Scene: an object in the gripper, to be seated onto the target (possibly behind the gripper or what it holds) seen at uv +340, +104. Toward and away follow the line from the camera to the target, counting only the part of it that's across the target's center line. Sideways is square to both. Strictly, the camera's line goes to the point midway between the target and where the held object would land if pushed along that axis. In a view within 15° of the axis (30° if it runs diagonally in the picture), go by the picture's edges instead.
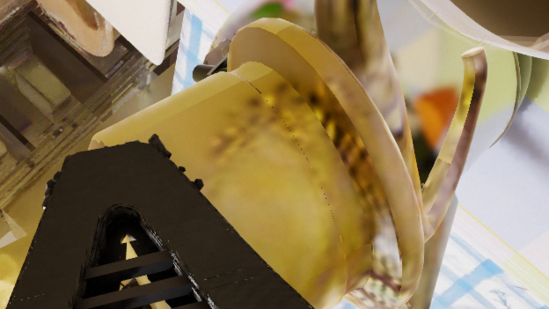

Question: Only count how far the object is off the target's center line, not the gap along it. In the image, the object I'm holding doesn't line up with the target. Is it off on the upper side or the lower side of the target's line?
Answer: lower
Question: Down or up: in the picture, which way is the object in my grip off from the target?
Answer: down
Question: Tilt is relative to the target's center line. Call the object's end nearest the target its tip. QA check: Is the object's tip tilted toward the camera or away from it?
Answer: The tip is tilted 6° toward the camera.
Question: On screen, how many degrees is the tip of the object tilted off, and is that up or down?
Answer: 17°, down
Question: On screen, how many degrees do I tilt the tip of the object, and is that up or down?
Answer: 17°, up
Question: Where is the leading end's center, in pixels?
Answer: (328, 161)
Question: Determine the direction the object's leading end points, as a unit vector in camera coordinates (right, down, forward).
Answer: [0.87, -0.44, 0.22]
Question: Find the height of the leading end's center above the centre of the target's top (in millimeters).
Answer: 11.2 mm
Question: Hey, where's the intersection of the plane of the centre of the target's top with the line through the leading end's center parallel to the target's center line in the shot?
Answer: (362, 128)
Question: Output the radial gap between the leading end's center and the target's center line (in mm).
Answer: 6.8 mm
